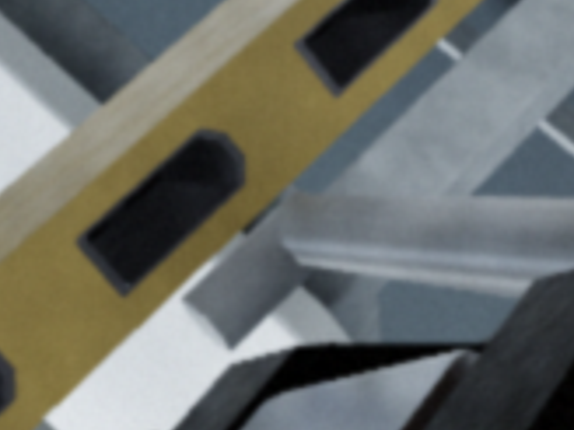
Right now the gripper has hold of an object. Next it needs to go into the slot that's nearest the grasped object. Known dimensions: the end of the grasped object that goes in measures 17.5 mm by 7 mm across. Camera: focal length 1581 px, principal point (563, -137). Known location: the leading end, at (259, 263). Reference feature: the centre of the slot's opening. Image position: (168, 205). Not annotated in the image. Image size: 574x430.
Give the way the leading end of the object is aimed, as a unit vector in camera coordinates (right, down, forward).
[-0.43, 0.18, 0.88]
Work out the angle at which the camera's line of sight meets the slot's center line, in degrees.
17.3
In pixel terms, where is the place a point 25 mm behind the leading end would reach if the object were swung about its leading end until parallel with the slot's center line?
(355, 282)
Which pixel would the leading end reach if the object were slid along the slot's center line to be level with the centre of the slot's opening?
(197, 251)
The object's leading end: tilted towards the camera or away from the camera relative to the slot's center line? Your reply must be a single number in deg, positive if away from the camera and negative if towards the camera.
5.6
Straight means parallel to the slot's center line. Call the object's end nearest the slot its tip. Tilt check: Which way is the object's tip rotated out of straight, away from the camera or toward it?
The tip is rotated 5.6° away from the camera.
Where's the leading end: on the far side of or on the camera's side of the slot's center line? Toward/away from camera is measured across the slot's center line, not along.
far side
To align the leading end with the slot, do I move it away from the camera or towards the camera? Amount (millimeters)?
4.5 mm towards
